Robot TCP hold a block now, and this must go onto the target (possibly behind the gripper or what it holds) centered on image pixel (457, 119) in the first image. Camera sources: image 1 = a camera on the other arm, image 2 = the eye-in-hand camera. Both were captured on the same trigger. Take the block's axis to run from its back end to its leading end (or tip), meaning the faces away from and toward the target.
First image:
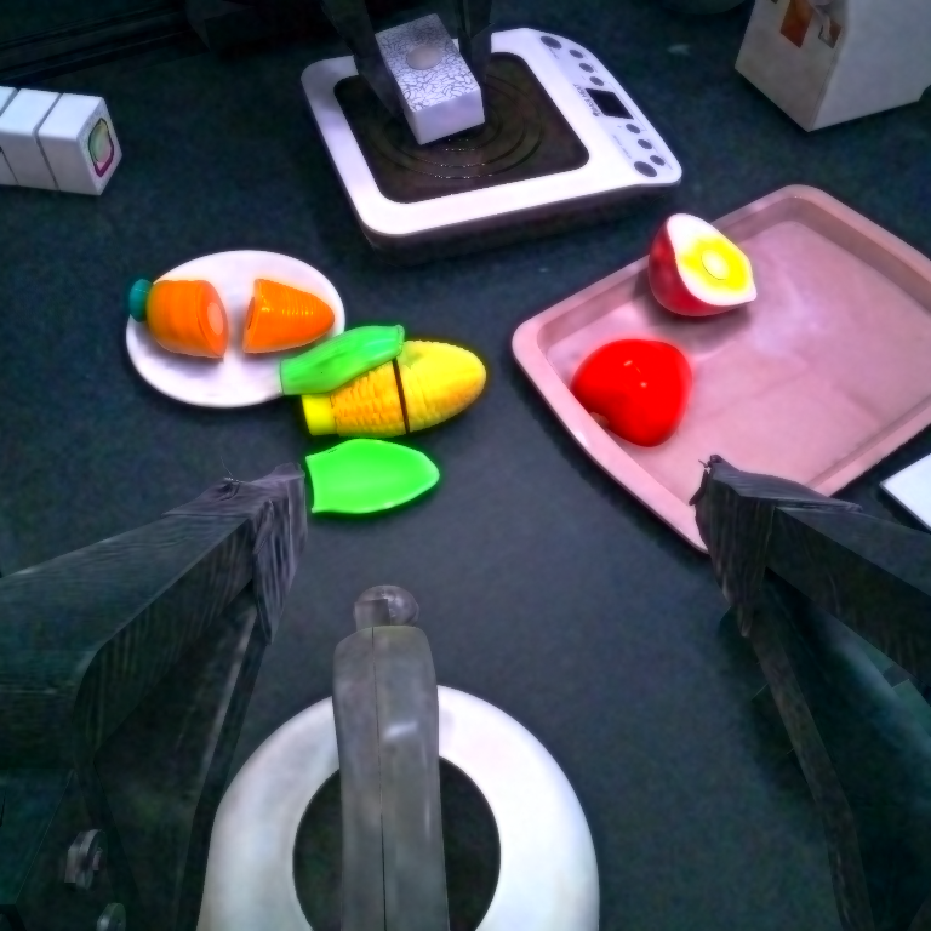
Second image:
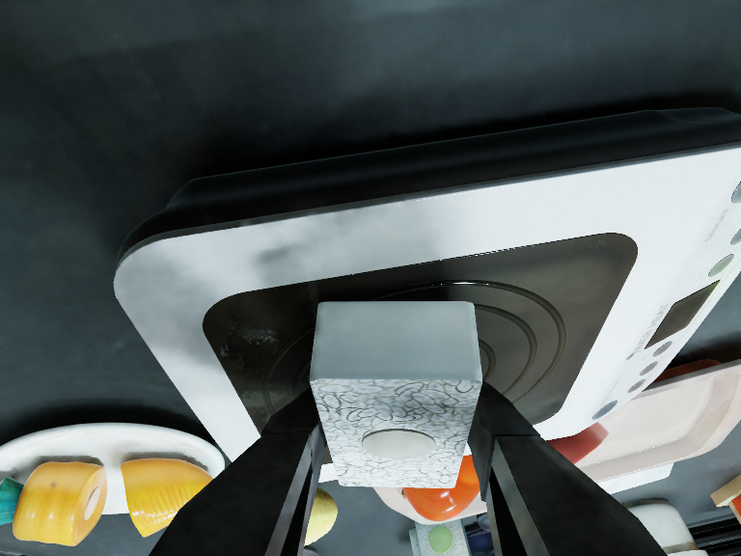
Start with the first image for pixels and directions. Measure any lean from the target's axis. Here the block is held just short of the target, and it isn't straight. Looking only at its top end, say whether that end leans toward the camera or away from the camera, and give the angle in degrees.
Toward the camera, 4.6°

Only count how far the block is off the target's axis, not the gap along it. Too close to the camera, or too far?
Too far.

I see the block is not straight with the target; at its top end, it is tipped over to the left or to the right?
It is tipped to the left.

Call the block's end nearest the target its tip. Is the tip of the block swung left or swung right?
It's swung right.

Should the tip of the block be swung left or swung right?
It should be swung left.

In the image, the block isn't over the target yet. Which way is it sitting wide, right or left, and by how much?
Left, 14.4 mm
